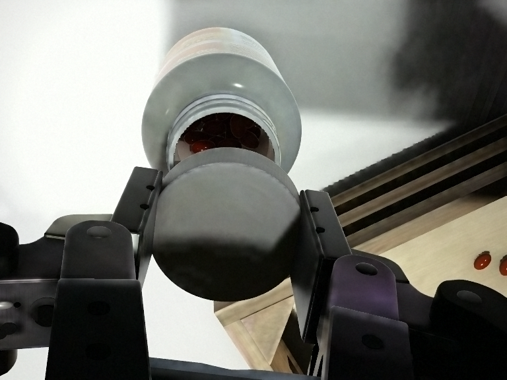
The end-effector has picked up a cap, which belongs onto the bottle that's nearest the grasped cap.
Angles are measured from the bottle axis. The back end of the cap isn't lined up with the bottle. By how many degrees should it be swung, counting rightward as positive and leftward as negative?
+3°
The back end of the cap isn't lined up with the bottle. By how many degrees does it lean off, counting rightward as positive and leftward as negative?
-3°
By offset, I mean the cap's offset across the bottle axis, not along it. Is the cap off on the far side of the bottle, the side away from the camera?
Yes
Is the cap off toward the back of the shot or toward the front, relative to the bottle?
Toward the back
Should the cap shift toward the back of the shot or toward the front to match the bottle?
Toward the front
